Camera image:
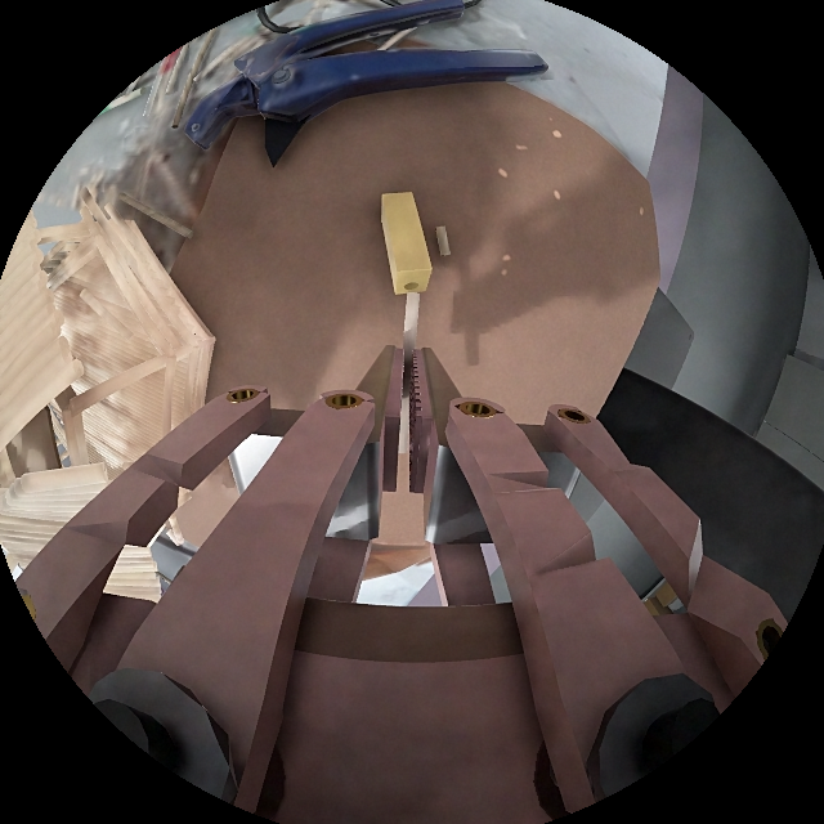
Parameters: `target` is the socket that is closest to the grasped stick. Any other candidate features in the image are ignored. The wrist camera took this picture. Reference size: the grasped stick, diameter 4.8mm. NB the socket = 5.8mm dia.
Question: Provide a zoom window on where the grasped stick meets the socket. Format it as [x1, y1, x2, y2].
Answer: [360, 250, 490, 380]
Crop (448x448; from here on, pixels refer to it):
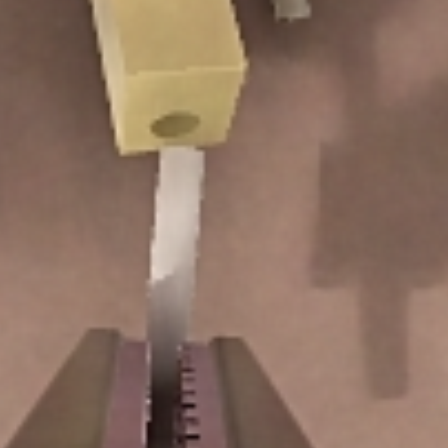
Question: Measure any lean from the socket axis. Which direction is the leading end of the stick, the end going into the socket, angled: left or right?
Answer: right
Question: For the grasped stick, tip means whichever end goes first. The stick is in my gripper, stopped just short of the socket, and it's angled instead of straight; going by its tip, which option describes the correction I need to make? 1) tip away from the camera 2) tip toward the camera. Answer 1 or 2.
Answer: 1
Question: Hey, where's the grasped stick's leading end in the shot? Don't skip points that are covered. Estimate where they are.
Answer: [182, 151]
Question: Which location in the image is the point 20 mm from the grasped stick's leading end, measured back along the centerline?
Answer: [168, 325]
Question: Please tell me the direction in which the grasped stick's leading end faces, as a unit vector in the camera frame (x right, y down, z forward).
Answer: [0.08, -0.99, -0.14]
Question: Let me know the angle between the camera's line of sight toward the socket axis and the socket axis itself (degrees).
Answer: 62
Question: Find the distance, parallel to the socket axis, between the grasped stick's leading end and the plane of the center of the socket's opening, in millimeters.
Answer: 3.5 mm
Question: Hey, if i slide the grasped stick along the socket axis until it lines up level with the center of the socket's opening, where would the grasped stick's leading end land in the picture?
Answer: [176, 125]
